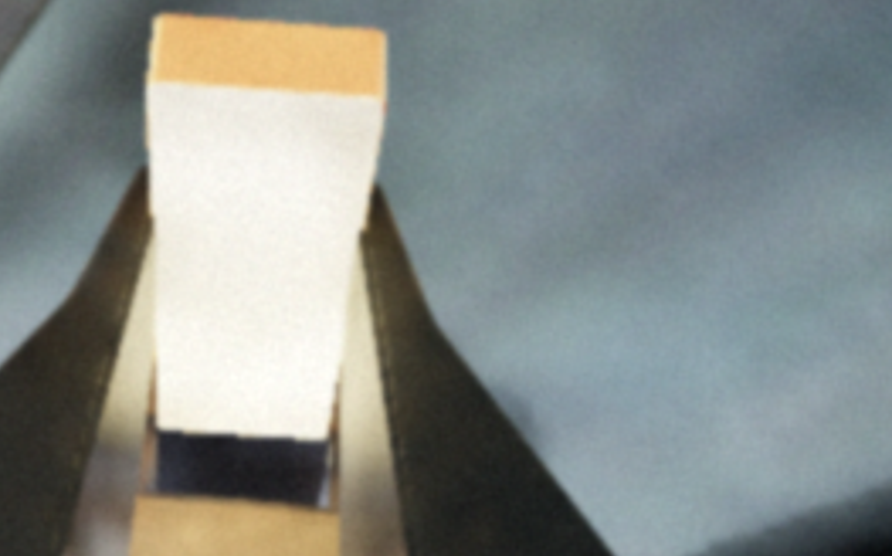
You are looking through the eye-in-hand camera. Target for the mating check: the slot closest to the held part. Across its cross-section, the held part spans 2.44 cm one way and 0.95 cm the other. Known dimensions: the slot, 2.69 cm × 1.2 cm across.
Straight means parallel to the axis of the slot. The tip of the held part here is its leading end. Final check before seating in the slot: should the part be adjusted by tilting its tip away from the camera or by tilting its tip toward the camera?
It should be adjusted by tilting its tip 2.0° toward the camera.
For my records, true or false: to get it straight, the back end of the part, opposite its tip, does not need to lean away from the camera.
False
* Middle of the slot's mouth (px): (241, 463)
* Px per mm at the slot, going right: 6.7
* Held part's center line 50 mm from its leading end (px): (258, 201)
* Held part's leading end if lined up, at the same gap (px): (244, 432)
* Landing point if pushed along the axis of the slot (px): (240, 438)
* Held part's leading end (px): (243, 406)
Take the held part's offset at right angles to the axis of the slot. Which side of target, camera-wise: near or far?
Far.
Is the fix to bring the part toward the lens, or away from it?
Toward the lens, 4.3 mm.
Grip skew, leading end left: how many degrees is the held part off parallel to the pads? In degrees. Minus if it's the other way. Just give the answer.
-0.1
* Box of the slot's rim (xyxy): [146, 420, 332, 507]
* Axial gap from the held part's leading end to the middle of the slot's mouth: 9.4 mm
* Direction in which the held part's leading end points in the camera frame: [-0.07, 0.54, 0.84]
